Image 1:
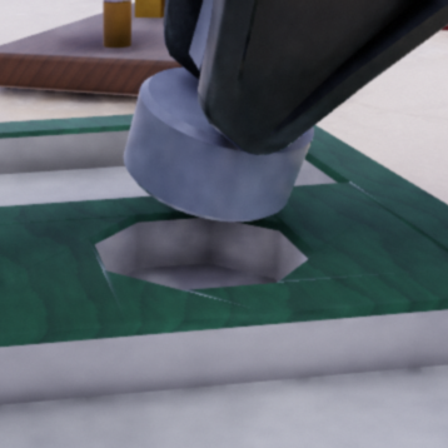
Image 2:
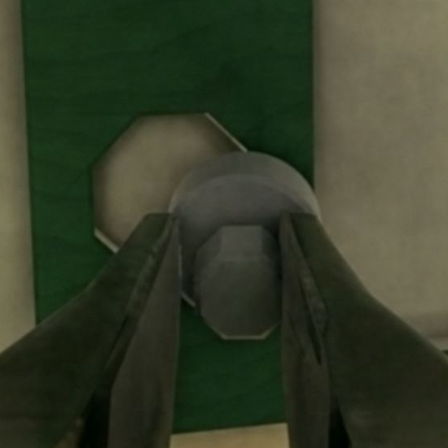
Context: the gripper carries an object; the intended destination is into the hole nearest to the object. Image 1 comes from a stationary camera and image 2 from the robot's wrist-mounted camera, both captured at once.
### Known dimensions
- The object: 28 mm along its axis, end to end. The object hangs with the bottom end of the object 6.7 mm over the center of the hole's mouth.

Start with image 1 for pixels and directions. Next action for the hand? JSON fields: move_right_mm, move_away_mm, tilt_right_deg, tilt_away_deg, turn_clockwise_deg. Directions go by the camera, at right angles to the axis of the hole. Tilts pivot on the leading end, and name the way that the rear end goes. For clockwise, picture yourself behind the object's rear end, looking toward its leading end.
{"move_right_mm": -0.4, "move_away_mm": -11.0, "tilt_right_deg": -14, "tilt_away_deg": 10, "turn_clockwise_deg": 0}
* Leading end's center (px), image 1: [204, 179]
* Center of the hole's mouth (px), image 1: [198, 245]
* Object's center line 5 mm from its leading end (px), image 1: [213, 149]
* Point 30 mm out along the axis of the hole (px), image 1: [209, 29]
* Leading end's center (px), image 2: [243, 221]
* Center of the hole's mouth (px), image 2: [176, 197]
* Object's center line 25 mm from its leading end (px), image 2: [242, 289]
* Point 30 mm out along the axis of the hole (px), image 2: [209, 238]
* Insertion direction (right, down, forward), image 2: [-0.18, -0.12, 0.98]
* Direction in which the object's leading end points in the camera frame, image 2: [0.06, -0.30, 0.95]
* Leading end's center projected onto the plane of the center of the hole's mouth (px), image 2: [235, 212]
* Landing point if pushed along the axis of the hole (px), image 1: [202, 220]
